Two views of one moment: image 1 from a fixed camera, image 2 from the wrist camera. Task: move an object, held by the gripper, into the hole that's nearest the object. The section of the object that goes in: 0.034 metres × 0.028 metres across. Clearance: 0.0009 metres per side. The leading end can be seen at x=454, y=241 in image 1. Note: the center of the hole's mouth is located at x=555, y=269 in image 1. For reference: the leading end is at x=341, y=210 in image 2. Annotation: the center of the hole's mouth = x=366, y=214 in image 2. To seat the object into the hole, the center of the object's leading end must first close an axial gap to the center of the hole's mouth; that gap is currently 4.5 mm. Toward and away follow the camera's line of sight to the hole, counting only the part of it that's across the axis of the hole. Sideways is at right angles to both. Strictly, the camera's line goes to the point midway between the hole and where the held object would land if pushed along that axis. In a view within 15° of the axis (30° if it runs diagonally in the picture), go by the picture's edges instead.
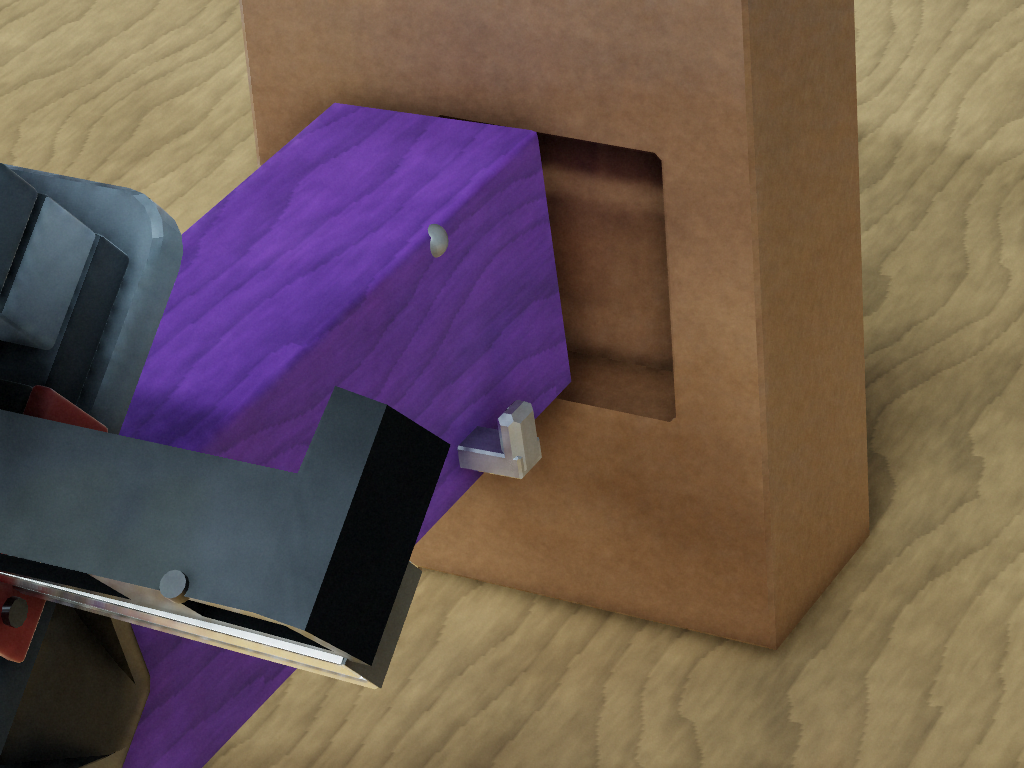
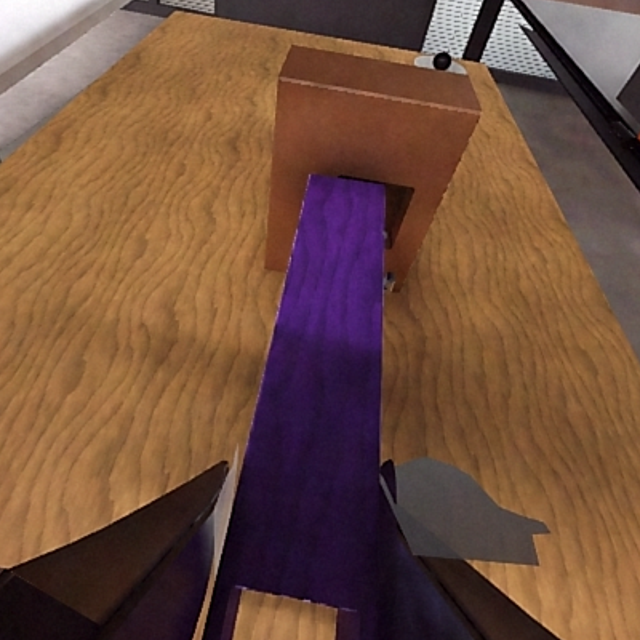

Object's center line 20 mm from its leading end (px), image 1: x=367, y=324
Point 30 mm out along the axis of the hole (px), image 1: x=431, y=389
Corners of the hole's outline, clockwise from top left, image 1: x=433, y=113, x=661, y=153, x=676, y=423, x=456, y=377
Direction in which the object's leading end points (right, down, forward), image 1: [0.48, -0.49, 0.72]
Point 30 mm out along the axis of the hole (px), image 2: x=365, y=272
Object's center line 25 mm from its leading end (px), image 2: x=335, y=259
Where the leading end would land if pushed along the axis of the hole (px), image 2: x=342, y=203
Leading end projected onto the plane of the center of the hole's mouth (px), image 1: x=472, y=225

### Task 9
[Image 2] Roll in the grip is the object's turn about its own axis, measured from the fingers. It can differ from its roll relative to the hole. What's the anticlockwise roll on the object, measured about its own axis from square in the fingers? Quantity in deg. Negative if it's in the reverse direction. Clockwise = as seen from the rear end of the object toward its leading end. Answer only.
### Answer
3

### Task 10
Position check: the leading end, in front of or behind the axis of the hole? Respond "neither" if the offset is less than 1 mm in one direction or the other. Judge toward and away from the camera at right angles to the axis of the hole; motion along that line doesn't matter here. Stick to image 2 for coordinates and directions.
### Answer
In front

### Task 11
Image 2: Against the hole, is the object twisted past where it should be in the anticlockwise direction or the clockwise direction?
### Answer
anticlockwise

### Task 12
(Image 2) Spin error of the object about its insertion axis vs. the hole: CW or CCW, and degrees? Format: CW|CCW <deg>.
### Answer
CCW 3

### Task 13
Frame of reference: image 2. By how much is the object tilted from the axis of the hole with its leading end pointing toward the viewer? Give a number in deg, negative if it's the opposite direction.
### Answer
2

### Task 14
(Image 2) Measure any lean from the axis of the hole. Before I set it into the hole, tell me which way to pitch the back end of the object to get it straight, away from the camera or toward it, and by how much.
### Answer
Toward the camera by 2°

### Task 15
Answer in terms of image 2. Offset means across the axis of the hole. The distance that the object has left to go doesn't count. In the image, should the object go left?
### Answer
No

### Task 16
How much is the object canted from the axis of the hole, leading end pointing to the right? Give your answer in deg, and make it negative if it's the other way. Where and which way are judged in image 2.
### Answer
1
